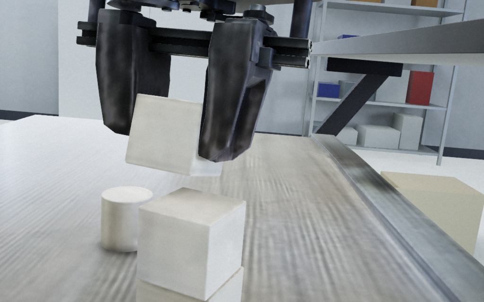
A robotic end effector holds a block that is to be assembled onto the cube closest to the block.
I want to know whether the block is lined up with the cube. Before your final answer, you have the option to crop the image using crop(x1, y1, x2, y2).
crop(40, 40, 260, 260)
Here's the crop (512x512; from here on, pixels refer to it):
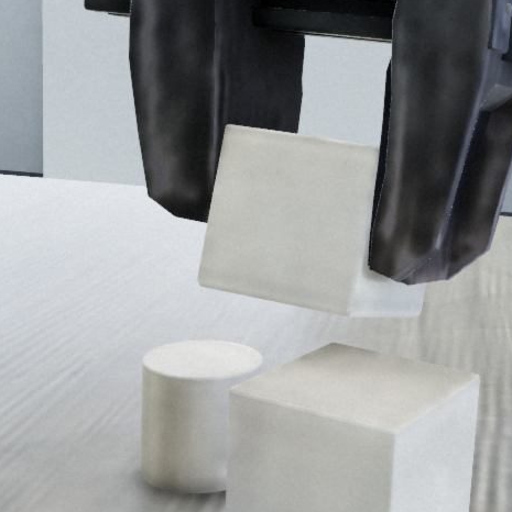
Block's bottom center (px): (313, 302)
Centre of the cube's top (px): (360, 379)
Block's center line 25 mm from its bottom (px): (339, 162)
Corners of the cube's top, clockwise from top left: (225, 386), (331, 340), (483, 373), (397, 429)
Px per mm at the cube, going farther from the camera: 2.1
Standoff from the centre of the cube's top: 7.1 mm
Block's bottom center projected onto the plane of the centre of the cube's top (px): (311, 341)
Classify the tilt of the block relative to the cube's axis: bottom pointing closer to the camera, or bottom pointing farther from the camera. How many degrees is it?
Closer, 11°
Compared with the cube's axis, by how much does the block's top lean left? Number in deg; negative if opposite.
-7
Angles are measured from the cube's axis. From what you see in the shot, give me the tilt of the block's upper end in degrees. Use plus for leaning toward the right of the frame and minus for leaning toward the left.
7°
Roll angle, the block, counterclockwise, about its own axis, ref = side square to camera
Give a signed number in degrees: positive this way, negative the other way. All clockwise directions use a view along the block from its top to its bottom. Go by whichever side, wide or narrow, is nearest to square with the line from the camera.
-27
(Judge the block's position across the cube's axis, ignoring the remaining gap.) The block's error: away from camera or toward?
Away from the camera.
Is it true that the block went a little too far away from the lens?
Yes
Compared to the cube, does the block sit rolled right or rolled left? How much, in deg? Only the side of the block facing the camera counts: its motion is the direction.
Right, 3°
